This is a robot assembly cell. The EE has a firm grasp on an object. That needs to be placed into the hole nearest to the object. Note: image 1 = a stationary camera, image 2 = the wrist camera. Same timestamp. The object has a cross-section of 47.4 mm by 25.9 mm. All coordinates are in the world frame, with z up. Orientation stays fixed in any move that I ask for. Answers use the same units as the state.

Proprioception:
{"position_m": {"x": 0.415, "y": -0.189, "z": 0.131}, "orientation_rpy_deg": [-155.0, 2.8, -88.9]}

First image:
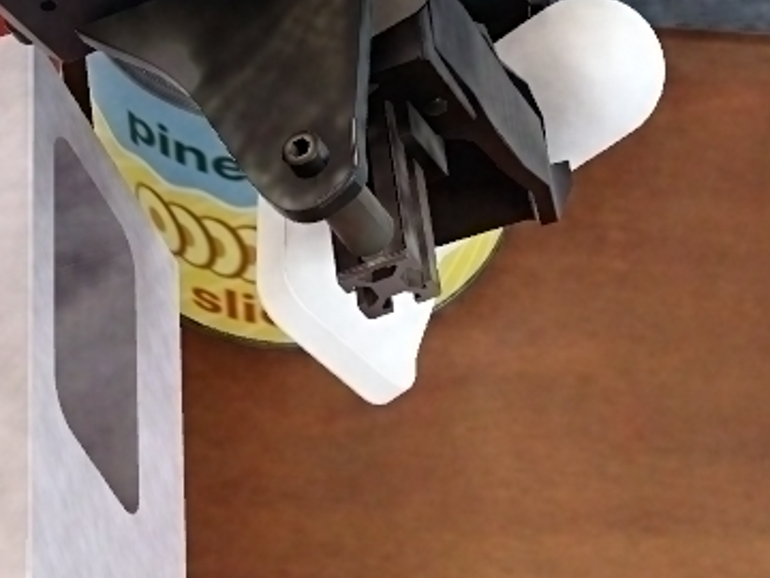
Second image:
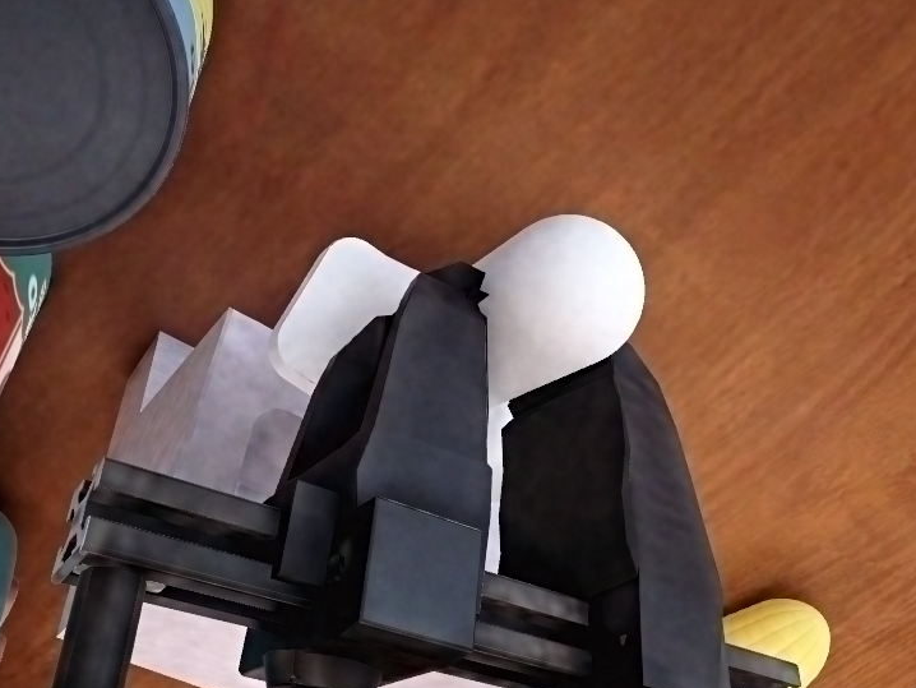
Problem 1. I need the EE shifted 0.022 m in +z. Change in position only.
{"x": 0.000, "y": 0.000, "z": 0.022}
